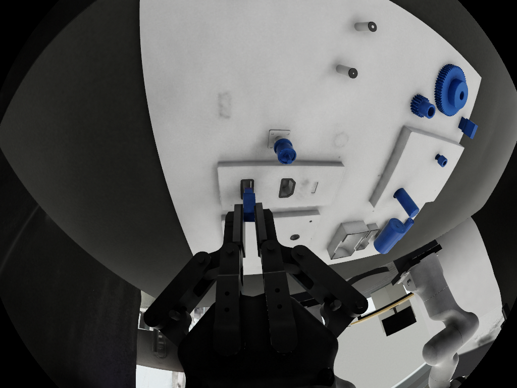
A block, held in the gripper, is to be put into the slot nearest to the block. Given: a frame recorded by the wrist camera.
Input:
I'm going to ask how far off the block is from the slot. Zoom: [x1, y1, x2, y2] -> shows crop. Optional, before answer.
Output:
[200, 140, 300, 240]
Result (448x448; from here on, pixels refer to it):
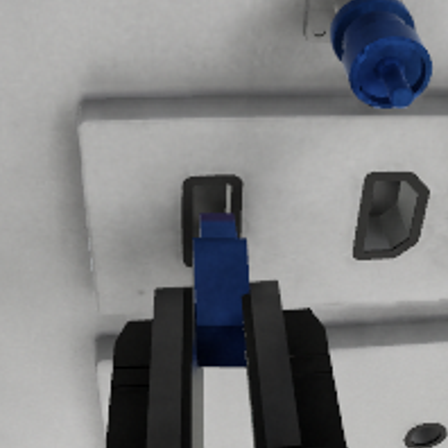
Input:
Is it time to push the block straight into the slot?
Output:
No. Tilt the block's back end 5.8° away from the camera, pivoting on its leading end. Then guide it straight in.
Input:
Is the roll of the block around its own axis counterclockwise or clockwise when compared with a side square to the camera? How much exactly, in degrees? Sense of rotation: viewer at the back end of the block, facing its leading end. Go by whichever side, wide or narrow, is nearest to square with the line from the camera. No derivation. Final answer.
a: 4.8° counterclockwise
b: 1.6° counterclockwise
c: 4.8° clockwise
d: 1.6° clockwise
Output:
c
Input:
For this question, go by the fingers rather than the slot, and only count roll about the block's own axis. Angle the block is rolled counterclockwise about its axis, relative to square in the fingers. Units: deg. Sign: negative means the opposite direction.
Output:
-5.7
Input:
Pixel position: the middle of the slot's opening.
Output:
(211, 223)
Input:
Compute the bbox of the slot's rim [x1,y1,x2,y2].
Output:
[192, 183, 232, 260]
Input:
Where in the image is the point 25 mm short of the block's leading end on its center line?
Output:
(221, 339)
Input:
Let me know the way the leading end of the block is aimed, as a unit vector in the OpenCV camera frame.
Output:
[-0.09, -0.59, 0.80]
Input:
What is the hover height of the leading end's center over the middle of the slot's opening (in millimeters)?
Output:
8.4 mm
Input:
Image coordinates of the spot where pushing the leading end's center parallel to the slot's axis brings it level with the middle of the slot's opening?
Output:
(212, 223)
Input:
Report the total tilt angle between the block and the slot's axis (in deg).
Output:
6.0°
